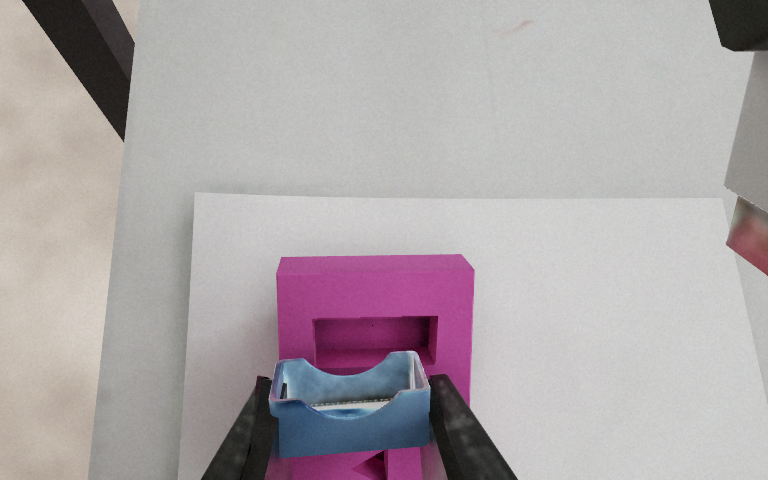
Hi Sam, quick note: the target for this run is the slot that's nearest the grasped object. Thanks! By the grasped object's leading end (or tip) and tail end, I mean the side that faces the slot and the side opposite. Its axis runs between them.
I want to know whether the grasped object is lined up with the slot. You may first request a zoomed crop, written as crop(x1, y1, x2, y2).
crop(140, 140, 480, 480)
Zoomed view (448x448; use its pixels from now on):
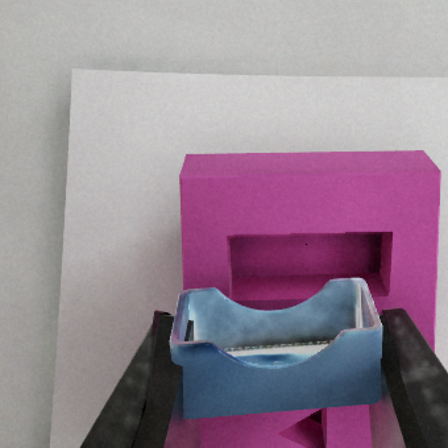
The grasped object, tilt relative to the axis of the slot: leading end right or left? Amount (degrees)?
0°
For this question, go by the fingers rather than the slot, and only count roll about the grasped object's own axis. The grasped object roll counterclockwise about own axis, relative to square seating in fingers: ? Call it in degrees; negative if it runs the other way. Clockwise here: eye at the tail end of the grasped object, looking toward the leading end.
+1
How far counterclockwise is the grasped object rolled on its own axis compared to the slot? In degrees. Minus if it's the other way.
+2
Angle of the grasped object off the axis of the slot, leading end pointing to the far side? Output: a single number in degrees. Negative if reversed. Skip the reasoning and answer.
0
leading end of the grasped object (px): [274, 316]
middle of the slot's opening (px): [310, 266]
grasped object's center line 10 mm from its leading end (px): [277, 352]
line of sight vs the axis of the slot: 22°
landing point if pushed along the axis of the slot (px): [271, 267]
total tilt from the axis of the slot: 1°
